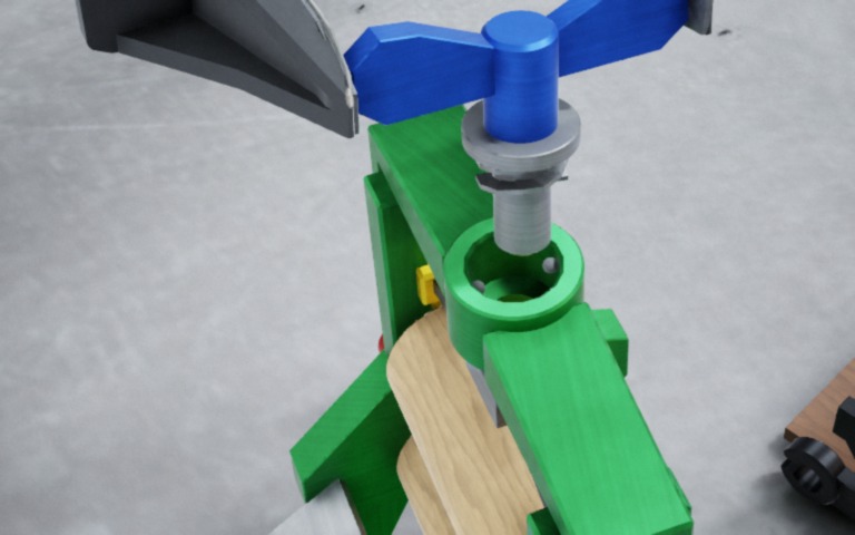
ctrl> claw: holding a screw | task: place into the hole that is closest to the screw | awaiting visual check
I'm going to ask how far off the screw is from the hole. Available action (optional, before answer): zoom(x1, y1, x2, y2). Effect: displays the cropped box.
zoom(340, 0, 640, 300)
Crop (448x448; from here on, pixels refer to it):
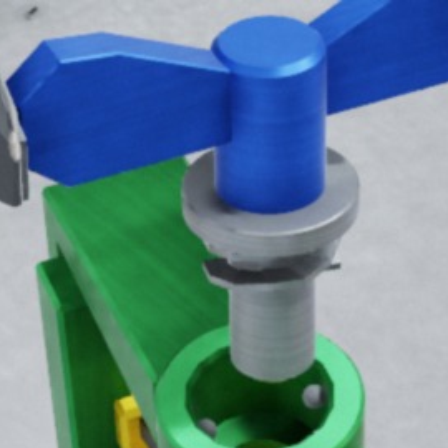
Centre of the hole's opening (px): (259, 395)
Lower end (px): (273, 362)
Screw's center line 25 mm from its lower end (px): (270, 216)
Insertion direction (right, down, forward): [0.06, 0.66, 0.75]
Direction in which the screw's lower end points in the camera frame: [0.04, 0.79, 0.62]
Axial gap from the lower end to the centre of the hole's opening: 5 mm
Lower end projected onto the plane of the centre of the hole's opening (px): (273, 385)
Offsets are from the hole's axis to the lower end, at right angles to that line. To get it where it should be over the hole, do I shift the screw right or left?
left
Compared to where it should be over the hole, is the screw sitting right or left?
right
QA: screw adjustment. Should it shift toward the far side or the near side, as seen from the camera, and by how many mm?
Near side, 2 mm
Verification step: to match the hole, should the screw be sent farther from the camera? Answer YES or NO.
NO
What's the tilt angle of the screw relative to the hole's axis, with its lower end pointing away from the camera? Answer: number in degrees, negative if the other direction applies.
-11
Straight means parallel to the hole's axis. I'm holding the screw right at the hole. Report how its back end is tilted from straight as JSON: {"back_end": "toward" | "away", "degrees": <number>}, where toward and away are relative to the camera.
{"back_end": "away", "degrees": 11}
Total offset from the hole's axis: 3 mm
